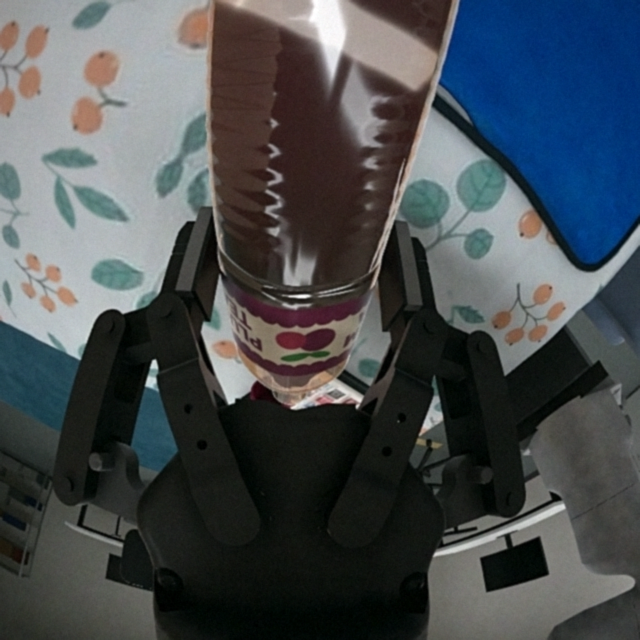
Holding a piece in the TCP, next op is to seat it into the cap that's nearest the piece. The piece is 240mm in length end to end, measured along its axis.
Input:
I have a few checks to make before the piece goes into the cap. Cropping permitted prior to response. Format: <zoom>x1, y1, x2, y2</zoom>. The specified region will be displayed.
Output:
<zoom>220, 280, 390, 450</zoom>
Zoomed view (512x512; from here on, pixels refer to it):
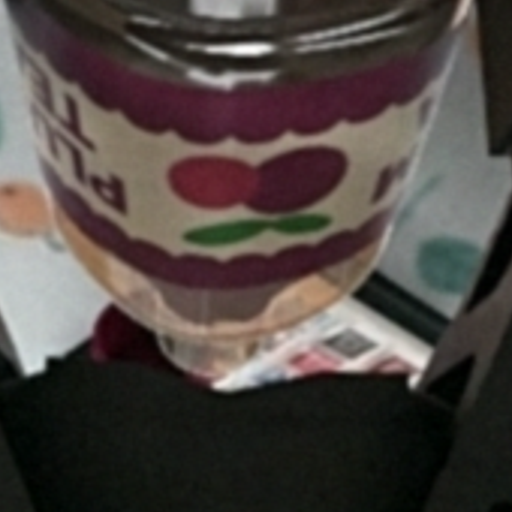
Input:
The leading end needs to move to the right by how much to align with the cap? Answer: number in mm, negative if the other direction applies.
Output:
-14
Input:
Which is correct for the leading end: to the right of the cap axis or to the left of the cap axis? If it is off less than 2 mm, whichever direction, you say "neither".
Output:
Right
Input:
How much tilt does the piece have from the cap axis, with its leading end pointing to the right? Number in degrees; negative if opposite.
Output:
1
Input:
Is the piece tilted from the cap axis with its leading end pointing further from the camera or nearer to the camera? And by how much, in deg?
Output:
12° further
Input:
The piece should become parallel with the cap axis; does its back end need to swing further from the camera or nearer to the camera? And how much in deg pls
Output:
12° further
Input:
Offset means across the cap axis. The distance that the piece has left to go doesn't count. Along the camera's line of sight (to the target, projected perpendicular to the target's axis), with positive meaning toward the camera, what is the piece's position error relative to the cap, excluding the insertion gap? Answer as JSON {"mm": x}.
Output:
{"mm": 4}
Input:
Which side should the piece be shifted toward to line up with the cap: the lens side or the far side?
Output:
the far side
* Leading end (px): [211, 326]
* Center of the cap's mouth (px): [154, 336]
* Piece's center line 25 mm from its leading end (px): [214, 275]
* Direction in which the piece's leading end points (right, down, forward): [-0.11, 0.61, 0.78]
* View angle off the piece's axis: 25°
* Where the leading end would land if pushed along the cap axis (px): [209, 352]
